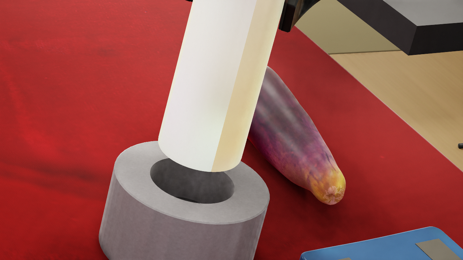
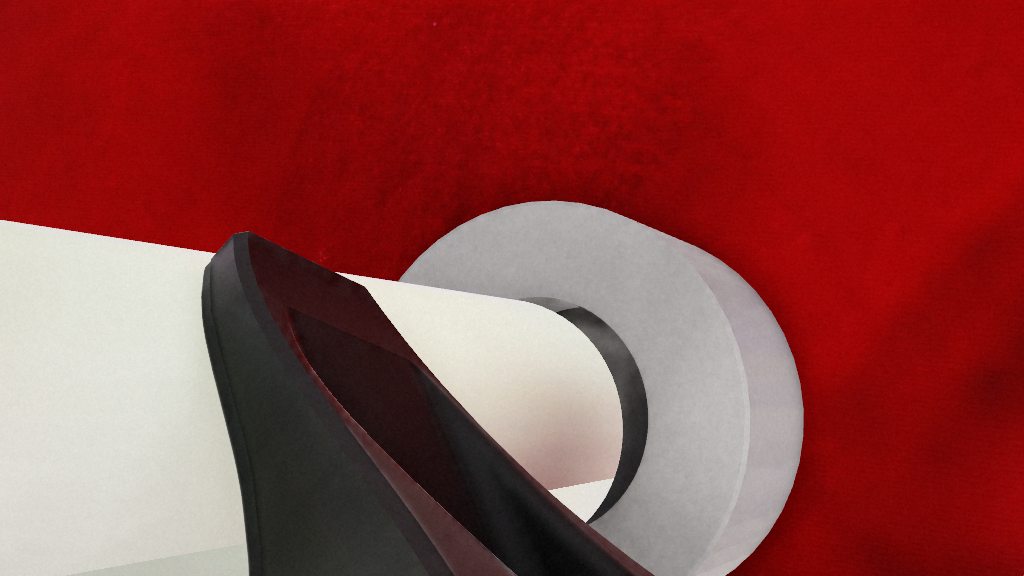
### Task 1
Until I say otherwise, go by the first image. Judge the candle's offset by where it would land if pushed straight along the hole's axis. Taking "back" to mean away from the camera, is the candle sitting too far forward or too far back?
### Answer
too far back
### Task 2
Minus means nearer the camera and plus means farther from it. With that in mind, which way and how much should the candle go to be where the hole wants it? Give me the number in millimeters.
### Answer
-3.1 mm
